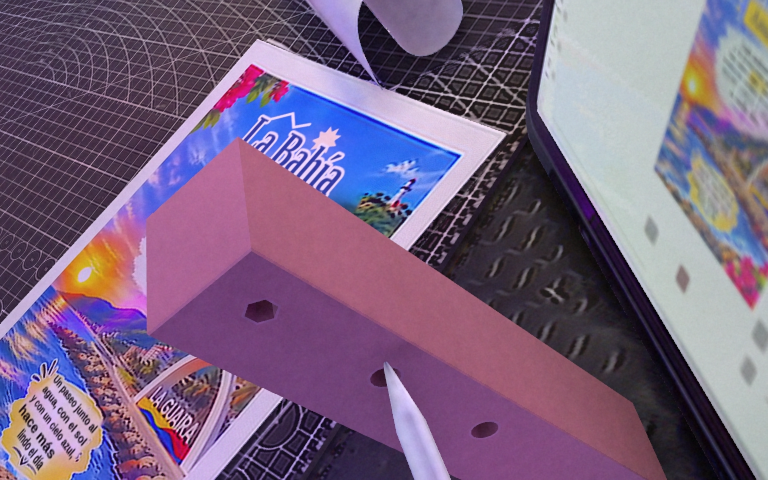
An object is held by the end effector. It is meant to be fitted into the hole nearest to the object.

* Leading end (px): (385, 363)
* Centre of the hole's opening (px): (385, 377)
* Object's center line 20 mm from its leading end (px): (412, 429)
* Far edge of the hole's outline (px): (387, 386)
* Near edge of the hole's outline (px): (383, 368)
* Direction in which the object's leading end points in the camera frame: [-0.27, -0.56, 0.79]
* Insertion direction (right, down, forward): [-0.18, -0.70, 0.69]
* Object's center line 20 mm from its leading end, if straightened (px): (403, 442)
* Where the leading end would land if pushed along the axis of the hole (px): (382, 351)
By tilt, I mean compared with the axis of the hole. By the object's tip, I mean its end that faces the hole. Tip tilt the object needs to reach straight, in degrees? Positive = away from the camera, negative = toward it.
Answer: -8.9°
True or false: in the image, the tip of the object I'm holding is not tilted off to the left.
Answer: False
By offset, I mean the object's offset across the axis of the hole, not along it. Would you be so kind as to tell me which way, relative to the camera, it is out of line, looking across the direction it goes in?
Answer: Toward the camera
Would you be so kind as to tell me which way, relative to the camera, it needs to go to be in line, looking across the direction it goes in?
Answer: Away from the camera
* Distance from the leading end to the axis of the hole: 9 mm
